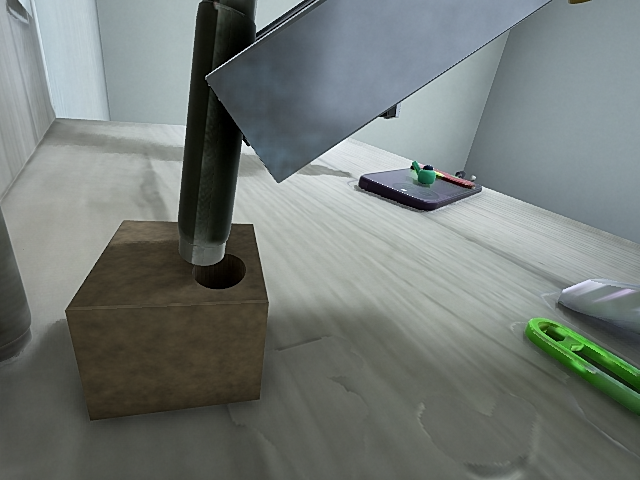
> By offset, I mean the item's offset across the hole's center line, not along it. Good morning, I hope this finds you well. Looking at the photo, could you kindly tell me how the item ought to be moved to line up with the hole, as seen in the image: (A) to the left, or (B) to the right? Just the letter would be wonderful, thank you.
B

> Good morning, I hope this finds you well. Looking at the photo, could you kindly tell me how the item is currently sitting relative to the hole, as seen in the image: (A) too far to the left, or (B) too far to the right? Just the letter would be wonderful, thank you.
A

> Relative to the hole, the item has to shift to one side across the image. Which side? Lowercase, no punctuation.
right

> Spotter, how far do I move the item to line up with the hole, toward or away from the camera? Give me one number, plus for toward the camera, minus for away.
+2.5 mm

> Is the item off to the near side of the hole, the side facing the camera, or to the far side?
far

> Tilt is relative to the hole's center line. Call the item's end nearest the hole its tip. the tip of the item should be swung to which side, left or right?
right

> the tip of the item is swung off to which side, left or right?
left

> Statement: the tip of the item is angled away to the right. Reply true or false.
false
